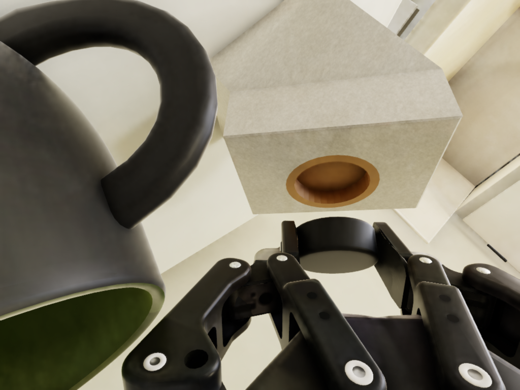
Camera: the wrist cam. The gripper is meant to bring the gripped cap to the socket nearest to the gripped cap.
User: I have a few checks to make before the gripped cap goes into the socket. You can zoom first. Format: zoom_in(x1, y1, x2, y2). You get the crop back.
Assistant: zoom_in(270, 120, 450, 300)
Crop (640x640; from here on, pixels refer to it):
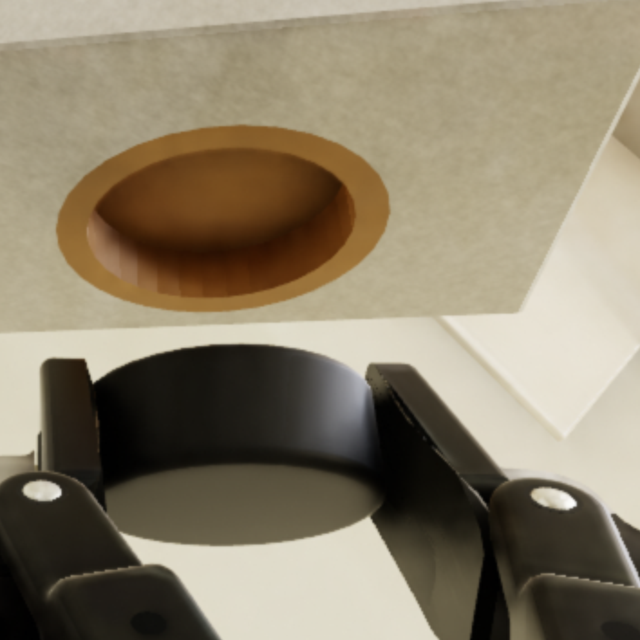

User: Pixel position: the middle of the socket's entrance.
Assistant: (218, 230)

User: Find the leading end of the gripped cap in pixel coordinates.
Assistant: (221, 399)

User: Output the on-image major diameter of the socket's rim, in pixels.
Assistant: 269 px

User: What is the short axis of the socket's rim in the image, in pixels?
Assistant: 148 px

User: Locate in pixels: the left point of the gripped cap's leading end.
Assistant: (81, 407)

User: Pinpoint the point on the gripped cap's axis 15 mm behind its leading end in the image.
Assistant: (229, 495)

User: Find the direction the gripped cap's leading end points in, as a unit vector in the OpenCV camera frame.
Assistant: [0.04, -0.87, 0.49]

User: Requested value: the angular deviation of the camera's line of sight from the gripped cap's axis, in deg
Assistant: 68°

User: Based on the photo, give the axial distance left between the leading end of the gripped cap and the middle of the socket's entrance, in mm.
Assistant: 31.4 mm

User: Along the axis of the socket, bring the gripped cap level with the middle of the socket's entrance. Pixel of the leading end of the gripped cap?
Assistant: (207, 230)

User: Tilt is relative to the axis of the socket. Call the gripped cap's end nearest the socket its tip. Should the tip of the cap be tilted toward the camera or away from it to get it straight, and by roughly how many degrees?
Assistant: Away from the camera, 4°
